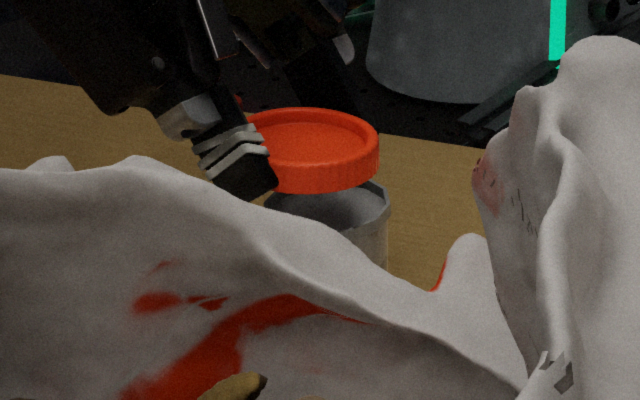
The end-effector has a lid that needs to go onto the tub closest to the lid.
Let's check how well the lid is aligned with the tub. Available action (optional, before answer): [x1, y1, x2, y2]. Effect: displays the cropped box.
[190, 30, 500, 340]
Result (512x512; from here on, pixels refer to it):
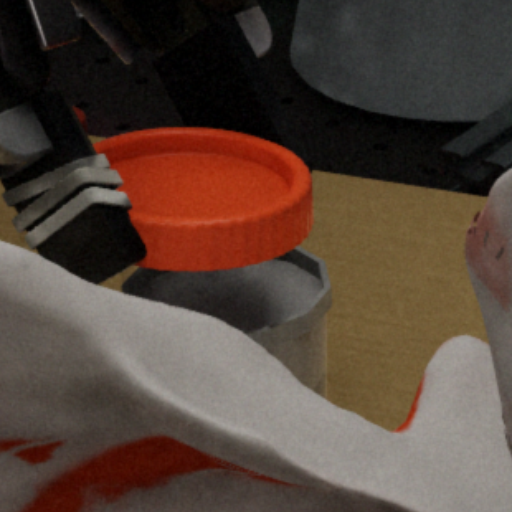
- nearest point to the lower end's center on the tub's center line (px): (215, 188)

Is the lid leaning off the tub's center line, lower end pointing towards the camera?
yes

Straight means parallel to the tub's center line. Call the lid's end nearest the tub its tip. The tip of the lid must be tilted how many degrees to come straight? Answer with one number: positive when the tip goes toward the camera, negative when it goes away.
-2°
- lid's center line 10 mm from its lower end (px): (188, 173)
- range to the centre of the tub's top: 59.0 cm
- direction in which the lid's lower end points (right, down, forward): [-0.02, 0.90, 0.43]

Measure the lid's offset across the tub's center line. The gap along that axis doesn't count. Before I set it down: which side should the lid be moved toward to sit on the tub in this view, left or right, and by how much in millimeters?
Right, 6.3 millimeters
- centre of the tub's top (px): (225, 285)
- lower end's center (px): (187, 218)
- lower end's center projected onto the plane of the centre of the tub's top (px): (198, 317)
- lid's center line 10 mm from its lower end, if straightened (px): (182, 175)

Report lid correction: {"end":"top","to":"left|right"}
{"end":"top","to":"left"}

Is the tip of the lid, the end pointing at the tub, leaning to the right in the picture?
No

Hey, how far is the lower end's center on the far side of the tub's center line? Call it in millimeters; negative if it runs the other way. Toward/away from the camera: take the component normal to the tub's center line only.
-12.9

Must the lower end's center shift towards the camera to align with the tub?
no
